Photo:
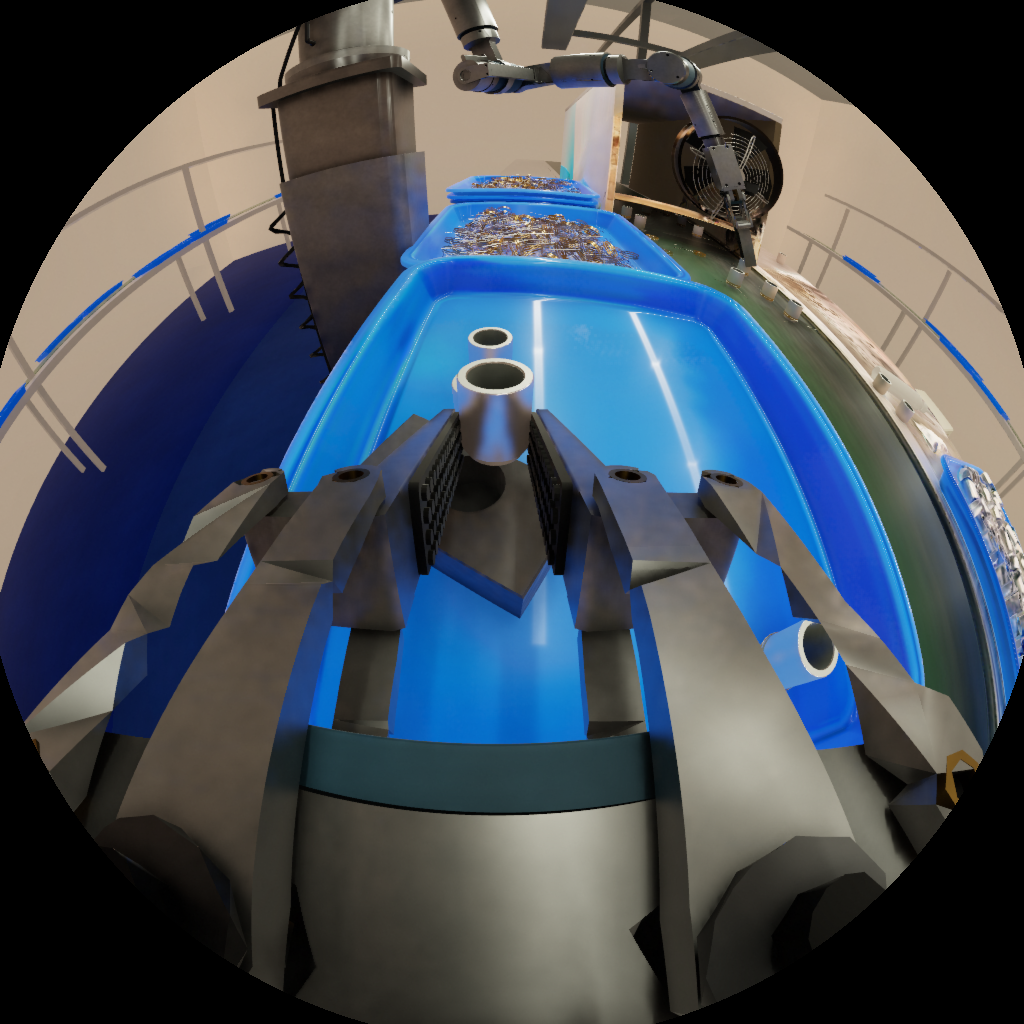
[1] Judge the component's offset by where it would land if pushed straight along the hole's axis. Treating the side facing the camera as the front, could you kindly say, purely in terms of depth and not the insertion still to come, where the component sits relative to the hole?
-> Behind it

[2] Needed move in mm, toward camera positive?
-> 6.7 mm

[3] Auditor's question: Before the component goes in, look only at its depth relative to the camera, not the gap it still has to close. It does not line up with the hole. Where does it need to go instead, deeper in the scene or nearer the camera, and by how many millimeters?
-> Nearer the camera, 6.7 mm

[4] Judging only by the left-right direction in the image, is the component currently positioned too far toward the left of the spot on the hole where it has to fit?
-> No

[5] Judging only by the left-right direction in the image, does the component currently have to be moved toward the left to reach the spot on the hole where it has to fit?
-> Yes

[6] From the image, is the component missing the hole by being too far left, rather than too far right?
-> No

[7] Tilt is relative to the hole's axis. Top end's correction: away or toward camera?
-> toward

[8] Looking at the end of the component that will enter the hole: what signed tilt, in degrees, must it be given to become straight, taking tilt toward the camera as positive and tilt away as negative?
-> -7°

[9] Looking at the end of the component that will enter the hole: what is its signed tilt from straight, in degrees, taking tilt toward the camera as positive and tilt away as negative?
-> 7°
